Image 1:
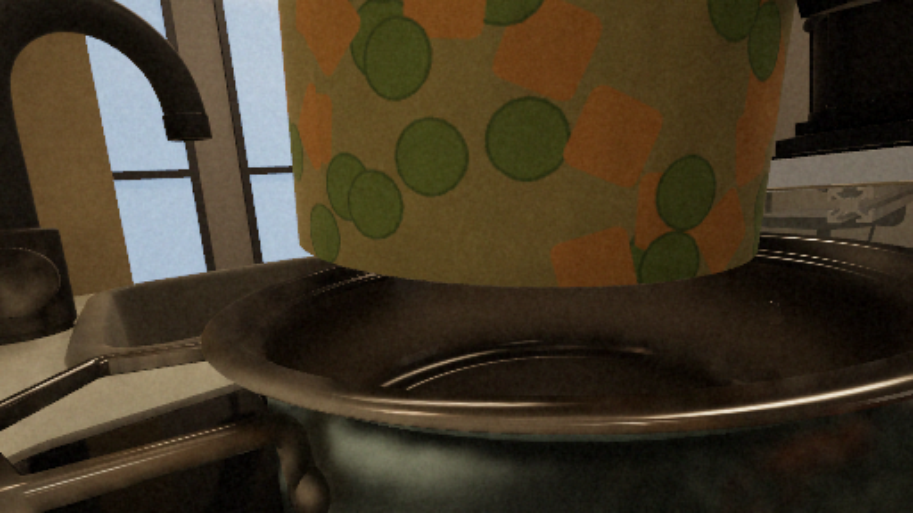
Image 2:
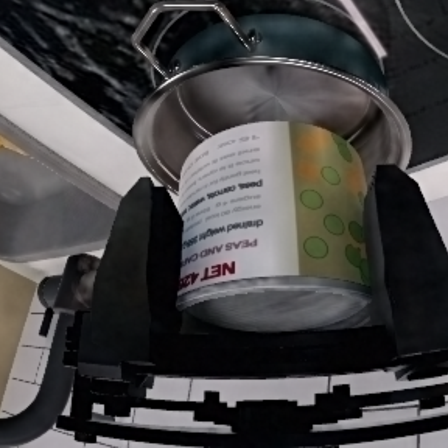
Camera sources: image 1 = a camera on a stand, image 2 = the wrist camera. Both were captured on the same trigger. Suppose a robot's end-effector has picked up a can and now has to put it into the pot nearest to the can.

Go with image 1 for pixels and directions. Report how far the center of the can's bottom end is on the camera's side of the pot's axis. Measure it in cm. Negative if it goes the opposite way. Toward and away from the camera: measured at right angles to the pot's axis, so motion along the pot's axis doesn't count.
+0.2
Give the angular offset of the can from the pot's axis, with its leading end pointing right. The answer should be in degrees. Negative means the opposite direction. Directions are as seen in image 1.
-6
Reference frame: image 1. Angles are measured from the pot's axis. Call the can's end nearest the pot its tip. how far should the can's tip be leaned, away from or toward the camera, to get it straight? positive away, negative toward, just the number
-5°
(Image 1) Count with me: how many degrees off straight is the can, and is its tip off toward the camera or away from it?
5 degrees, away from the camera.
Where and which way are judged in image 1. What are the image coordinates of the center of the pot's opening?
(544, 265)
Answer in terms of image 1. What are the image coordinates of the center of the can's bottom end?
(513, 229)
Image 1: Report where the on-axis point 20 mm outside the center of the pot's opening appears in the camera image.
(536, 142)
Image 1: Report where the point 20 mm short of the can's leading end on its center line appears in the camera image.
(516, 97)
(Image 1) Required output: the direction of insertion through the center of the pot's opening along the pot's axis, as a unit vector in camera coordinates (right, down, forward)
[0.09, 0.99, 0.13]
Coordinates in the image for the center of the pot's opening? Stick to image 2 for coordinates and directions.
(270, 160)
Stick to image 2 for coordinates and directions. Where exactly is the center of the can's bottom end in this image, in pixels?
(272, 183)
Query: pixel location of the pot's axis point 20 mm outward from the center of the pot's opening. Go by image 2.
(265, 209)
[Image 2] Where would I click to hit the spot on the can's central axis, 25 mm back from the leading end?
(274, 245)
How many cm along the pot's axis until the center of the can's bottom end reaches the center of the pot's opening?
0.7 cm
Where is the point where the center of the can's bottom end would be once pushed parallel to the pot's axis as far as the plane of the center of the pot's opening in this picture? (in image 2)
(273, 168)
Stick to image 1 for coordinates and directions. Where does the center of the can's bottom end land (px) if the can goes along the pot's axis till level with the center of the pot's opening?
(516, 269)
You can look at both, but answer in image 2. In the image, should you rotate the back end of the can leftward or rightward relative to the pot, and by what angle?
Leftward, 5°
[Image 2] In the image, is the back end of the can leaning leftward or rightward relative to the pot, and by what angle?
Rightward, 5°
